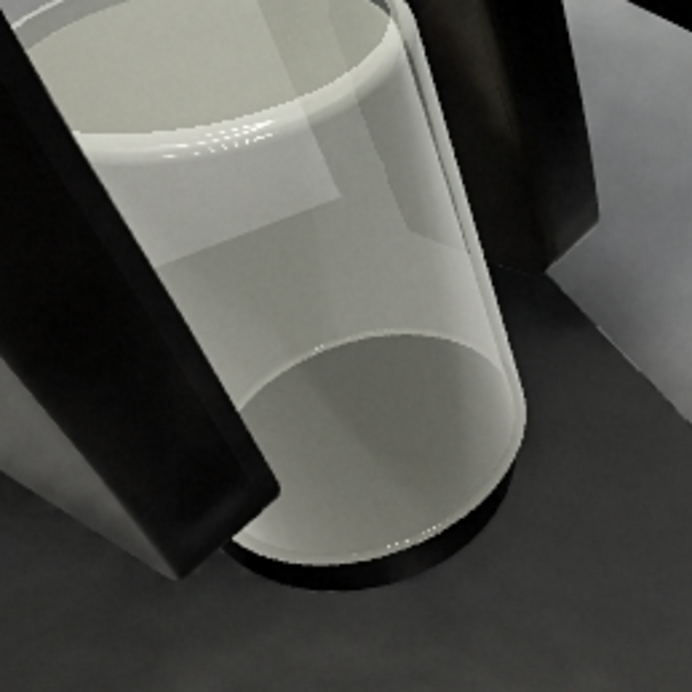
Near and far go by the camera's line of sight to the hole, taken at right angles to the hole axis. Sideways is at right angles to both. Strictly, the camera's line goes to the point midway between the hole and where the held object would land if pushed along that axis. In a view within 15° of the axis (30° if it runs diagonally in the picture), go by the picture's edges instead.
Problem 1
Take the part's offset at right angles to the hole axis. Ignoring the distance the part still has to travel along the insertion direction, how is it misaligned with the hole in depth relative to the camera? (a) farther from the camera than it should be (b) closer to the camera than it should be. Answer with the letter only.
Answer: b
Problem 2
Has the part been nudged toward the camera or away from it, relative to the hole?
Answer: Toward it
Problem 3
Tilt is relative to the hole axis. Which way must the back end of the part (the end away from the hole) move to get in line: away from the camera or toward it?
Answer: Toward it
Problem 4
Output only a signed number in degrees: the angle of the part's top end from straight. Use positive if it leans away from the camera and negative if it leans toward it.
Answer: 11
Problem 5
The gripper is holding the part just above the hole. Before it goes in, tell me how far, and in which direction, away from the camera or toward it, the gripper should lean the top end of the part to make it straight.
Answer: 11 degrees, toward the camera
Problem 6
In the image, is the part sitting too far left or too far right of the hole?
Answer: Right
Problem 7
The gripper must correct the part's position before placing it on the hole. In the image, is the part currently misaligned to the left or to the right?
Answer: To the right
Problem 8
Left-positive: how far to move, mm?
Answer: 0.8 mm
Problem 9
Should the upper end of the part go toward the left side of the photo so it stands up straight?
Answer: No
